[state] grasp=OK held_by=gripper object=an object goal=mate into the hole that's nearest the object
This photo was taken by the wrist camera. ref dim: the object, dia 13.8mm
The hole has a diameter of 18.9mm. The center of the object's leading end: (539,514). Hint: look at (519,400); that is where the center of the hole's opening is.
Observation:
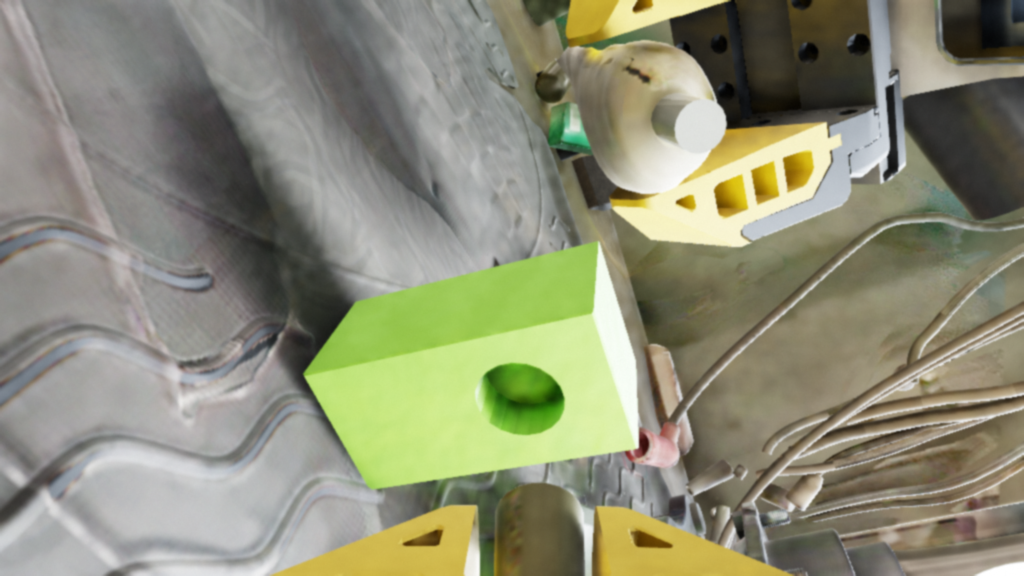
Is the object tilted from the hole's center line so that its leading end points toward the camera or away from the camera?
Away

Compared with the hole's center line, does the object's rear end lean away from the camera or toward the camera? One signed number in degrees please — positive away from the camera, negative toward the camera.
-3

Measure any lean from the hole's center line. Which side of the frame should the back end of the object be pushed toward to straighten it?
Left

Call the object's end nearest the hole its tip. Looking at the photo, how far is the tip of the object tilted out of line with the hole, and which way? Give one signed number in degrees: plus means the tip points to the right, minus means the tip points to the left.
-6°

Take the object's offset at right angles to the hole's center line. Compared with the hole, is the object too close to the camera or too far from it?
Too close
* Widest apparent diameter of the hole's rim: 90 px
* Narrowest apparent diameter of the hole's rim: 70 px
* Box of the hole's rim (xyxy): [475, 363, 564, 434]
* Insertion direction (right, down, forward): [0.15, -0.47, 0.87]
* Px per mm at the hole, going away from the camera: 3.7
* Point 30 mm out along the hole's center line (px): (495,511)
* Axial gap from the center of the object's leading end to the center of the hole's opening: 34.5 mm
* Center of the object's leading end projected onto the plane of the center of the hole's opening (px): (557,382)
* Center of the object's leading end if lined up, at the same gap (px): (490,532)
